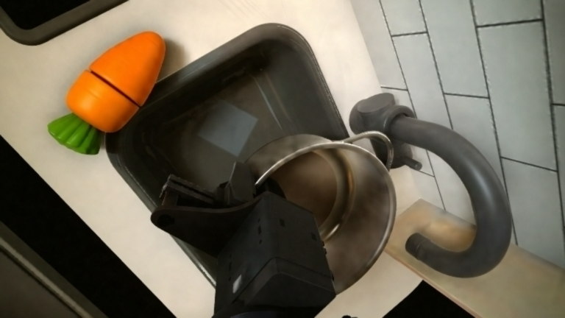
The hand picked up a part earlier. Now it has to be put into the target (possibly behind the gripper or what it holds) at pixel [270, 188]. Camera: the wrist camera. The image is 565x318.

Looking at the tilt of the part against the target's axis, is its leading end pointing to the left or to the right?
Right
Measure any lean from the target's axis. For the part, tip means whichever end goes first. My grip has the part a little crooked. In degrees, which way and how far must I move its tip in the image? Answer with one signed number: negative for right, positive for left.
2°
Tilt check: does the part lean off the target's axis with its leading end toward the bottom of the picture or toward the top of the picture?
Up
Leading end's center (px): (291, 198)
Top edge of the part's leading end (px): (293, 139)
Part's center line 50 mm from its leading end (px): (320, 228)
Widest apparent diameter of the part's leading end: 122 px
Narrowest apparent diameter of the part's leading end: 102 px
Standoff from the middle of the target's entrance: 27.1 mm
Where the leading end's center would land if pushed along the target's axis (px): (278, 187)
